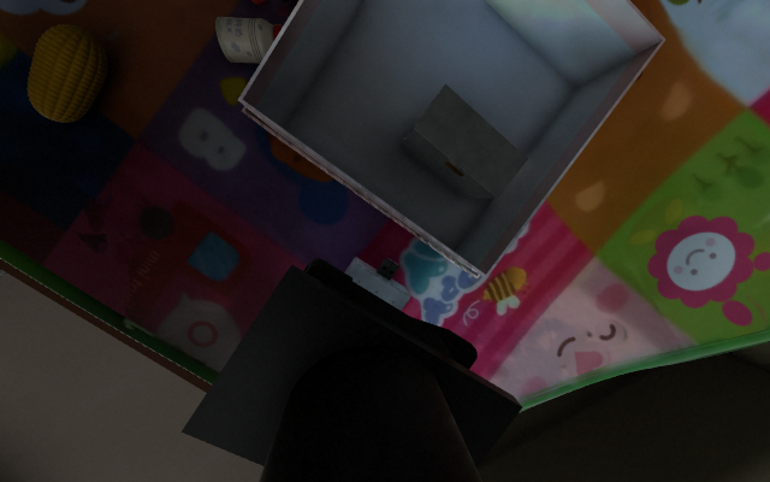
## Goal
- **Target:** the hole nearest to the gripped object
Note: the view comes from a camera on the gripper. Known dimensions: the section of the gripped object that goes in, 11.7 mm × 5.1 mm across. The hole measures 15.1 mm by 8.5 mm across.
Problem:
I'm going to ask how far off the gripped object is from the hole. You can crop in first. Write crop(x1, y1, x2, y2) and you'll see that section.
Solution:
crop(340, 110, 530, 300)
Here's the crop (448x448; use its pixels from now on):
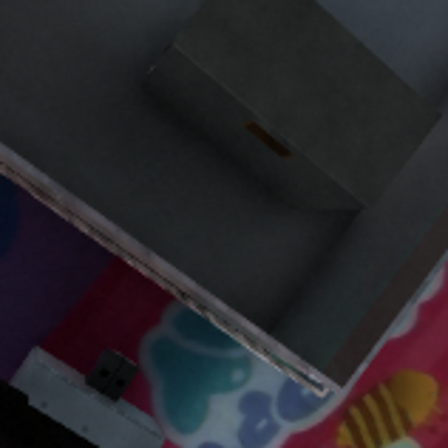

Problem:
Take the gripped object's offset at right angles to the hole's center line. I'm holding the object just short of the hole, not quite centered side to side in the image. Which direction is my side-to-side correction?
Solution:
Leftward.

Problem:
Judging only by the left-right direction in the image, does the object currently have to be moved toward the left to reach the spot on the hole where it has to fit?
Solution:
Yes

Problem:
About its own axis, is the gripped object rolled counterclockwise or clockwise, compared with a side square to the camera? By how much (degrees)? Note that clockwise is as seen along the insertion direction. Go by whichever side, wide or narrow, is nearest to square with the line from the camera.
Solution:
Can't tell exactly from this view: probably between 40° clockwise and 5° clockwise. A closer look or another angle would help.

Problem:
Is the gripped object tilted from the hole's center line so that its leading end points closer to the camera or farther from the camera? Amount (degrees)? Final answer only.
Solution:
closer, 1°

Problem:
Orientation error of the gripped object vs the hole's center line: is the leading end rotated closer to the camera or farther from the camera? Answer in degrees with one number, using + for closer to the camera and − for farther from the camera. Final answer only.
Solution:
+1

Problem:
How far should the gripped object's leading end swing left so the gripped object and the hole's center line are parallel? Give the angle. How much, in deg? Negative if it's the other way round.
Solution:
-2

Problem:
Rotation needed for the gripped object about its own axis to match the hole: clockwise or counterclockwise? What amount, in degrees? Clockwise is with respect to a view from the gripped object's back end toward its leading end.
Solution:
Hard to tell from this view: somewhere between 3° clockwise and 32° counterclockwise. A closer look or another angle would help.

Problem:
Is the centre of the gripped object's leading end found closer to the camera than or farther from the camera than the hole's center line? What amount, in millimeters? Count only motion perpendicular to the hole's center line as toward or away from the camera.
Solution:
Hard to tell from this view: somewhere between 10.0 mm closer and 1.0 mm farther. I'd look again from closer, or from another side.

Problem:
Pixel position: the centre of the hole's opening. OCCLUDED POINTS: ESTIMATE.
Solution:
[268, 140]

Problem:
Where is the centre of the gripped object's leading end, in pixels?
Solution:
[123, 357]

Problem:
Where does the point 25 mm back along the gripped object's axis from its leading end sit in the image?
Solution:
[78, 422]

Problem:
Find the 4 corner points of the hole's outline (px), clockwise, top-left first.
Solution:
[244, 126], [254, 122], [292, 154], [280, 156]

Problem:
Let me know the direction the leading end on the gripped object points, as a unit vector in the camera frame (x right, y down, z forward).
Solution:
[0.56, -0.82, -0.08]

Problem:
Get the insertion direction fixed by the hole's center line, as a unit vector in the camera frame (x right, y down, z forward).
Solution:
[0.59, -0.81, -0.07]

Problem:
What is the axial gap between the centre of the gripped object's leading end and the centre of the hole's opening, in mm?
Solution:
79.1 mm

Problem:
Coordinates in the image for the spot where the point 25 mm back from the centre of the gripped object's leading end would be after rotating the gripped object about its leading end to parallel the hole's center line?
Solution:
[76, 421]

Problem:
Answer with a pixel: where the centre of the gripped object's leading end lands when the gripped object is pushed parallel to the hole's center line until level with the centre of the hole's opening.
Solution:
[279, 144]
